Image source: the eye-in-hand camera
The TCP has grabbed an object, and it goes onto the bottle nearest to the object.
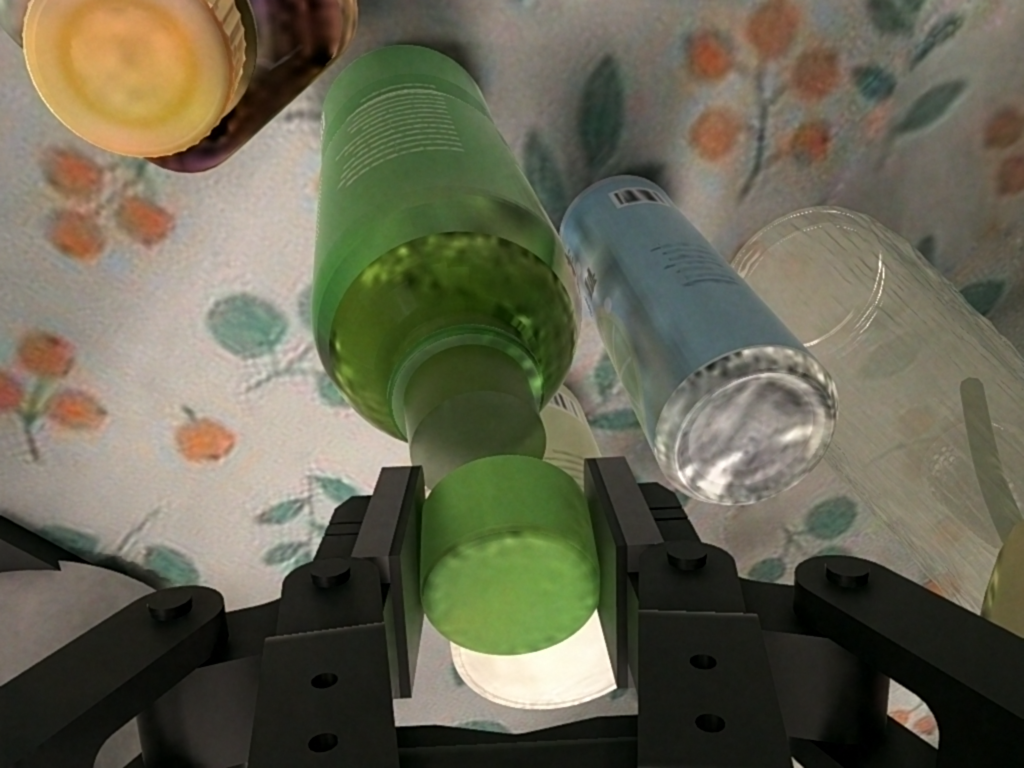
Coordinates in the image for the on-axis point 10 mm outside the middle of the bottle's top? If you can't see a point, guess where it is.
(486, 481)
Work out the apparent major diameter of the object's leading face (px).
169
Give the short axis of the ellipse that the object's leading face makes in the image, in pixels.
126
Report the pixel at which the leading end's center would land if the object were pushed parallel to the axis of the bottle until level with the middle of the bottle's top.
(489, 454)
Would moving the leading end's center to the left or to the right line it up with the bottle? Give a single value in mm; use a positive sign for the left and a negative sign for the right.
1.7
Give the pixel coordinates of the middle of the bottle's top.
(478, 448)
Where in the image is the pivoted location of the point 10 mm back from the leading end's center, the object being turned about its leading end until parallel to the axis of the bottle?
(514, 561)
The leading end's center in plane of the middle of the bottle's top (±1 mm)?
no
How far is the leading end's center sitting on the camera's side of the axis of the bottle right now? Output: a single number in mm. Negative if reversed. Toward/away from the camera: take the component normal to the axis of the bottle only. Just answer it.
-1.9
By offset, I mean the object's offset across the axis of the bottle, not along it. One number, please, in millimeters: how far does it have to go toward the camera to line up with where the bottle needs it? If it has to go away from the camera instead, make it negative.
+1.9 mm
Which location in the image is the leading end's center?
(505, 520)
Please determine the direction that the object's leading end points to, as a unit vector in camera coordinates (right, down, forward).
[-0.07, -0.55, 0.83]
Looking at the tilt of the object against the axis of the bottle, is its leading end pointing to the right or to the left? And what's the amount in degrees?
5.5 degrees right
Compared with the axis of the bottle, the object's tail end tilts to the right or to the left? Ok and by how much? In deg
5.5 degrees left
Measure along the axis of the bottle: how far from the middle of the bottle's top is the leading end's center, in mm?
19.1 mm
